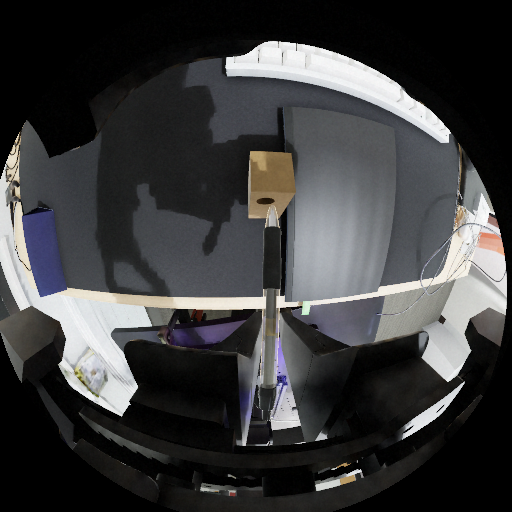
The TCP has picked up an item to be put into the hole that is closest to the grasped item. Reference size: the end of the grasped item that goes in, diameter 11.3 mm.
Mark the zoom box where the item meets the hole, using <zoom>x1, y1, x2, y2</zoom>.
<zoom>230, 180, 330, 280</zoom>
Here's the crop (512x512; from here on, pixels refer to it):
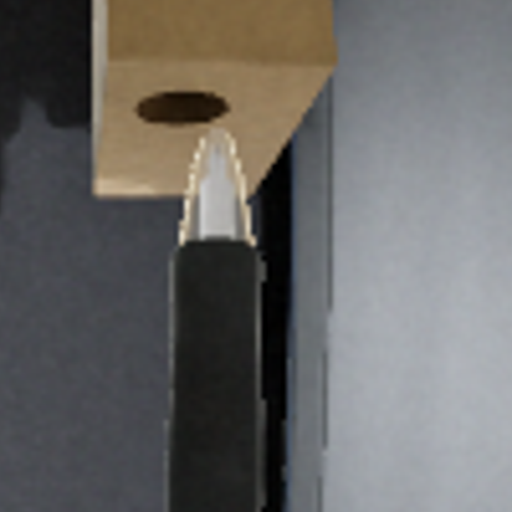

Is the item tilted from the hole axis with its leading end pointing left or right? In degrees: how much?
2.4° right

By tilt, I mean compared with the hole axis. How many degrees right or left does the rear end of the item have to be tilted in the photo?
2.4° right.

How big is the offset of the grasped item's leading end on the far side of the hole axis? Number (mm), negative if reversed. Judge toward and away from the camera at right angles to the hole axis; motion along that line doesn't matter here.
-2.5

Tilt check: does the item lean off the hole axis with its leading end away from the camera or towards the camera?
Away

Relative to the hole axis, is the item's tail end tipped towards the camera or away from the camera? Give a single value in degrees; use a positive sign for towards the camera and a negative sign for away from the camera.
+9.9

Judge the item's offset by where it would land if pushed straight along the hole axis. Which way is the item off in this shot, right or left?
It's off to the right.

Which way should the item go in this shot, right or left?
It should go left.

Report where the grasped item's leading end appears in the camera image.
[216, 136]

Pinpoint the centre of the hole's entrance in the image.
[182, 109]

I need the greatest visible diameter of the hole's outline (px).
95

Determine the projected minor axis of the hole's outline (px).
35

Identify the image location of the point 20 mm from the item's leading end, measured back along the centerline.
[216, 275]

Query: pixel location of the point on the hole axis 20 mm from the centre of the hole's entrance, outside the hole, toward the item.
[187, 250]

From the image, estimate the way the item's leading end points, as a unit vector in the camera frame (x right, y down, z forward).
[0.03, -0.97, 0.25]

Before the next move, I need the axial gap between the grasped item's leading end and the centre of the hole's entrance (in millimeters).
5.1

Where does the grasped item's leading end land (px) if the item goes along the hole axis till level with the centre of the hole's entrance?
[214, 100]

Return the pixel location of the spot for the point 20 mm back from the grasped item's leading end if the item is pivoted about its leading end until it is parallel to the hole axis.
[223, 283]

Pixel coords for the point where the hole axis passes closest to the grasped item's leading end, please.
[183, 143]
